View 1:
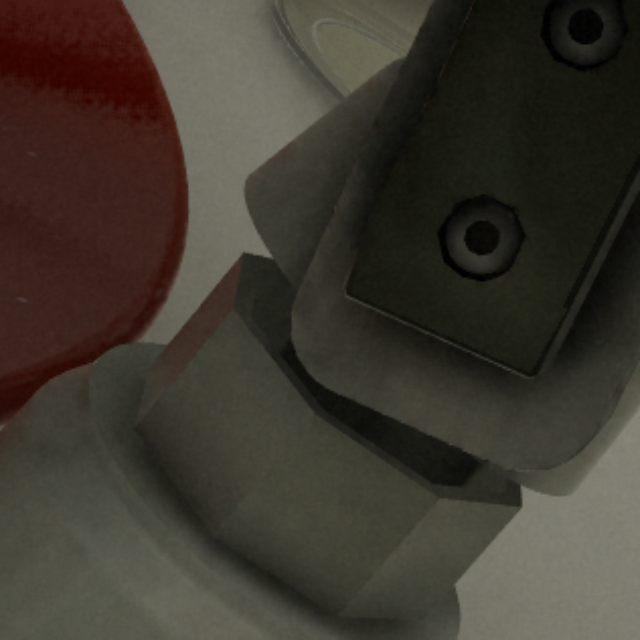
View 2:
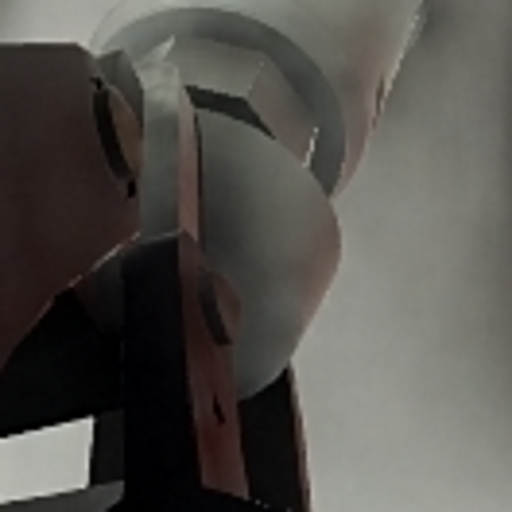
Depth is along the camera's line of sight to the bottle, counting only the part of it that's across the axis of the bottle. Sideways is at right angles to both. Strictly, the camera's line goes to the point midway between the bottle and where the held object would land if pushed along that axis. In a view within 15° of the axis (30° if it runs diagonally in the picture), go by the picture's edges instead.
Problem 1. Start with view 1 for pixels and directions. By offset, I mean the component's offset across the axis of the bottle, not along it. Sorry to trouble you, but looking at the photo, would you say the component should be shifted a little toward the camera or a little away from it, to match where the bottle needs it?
toward

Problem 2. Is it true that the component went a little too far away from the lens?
Yes

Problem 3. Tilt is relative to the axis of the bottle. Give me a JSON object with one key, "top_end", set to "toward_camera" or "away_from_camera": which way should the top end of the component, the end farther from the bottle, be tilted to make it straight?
{"top_end": "toward_camera"}

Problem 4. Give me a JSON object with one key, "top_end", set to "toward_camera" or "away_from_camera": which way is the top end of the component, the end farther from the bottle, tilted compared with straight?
{"top_end": "away_from_camera"}

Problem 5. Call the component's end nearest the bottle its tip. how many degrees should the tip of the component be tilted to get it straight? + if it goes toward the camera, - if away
-4°

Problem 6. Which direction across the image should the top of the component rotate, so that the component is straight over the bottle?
Left

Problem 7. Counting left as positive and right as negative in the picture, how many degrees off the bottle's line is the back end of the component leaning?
-4°
